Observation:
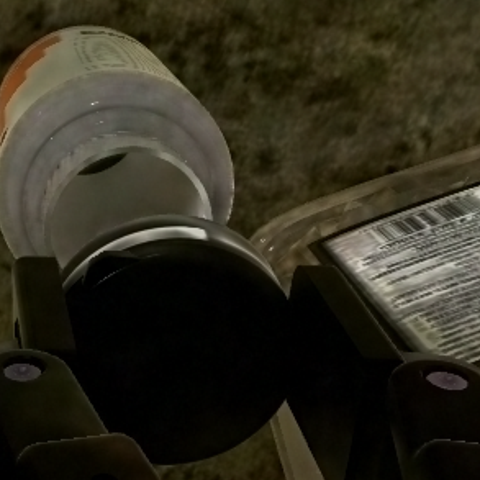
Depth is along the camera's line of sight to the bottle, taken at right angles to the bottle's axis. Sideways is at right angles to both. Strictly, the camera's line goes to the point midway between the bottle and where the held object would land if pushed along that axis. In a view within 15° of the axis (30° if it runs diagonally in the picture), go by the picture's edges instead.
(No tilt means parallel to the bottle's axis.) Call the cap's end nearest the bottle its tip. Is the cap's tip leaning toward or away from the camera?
It's leaning toward the camera.
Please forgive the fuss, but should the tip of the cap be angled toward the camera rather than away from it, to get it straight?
No
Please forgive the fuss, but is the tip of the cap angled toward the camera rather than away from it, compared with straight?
Yes
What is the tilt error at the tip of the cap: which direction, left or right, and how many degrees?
Right, 3°
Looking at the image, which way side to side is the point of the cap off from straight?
Right
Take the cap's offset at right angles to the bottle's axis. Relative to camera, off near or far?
Far
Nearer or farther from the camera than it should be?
farther
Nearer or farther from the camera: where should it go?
nearer
